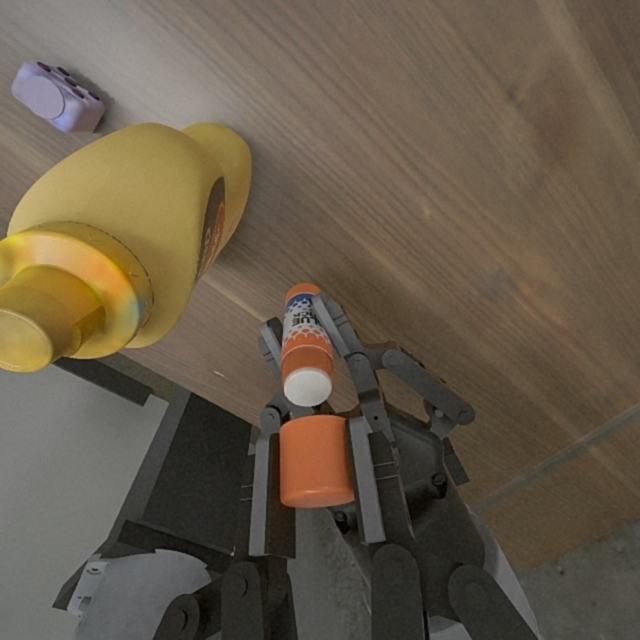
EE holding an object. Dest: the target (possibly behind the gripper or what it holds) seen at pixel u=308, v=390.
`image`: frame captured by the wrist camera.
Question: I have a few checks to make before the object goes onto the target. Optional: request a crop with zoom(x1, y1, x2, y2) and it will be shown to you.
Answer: zoom(230, 300, 480, 550)
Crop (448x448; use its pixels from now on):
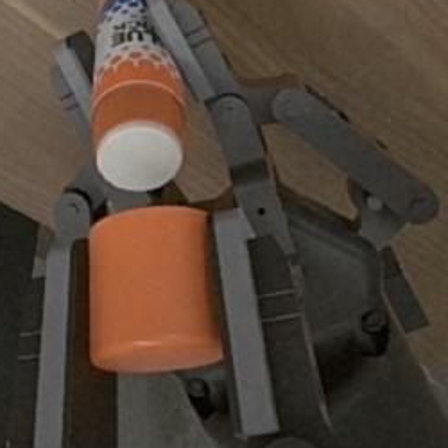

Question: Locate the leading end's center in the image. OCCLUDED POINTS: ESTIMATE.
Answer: [154, 230]

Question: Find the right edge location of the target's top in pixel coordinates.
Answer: [183, 158]

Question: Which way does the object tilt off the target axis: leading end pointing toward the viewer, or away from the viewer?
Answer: Toward

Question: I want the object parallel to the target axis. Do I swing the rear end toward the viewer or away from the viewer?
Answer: Toward

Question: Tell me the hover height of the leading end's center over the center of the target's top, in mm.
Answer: 30.8

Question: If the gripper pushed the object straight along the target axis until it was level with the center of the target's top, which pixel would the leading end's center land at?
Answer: [147, 137]

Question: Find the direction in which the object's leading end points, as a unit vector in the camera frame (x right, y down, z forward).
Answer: [-0.08, -0.79, 0.60]

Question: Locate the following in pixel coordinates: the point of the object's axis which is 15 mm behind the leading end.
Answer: [159, 305]

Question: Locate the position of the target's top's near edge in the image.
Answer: [138, 127]

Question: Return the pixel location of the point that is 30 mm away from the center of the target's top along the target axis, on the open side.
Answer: [145, 253]

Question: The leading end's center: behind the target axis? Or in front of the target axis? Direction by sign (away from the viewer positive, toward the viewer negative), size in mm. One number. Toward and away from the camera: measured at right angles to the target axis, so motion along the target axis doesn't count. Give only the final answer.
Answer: -7.8

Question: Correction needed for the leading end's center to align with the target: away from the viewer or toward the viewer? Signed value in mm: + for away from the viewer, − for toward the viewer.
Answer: 7.8

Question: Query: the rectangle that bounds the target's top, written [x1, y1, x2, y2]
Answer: [97, 127, 183, 193]

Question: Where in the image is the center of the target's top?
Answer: [140, 161]
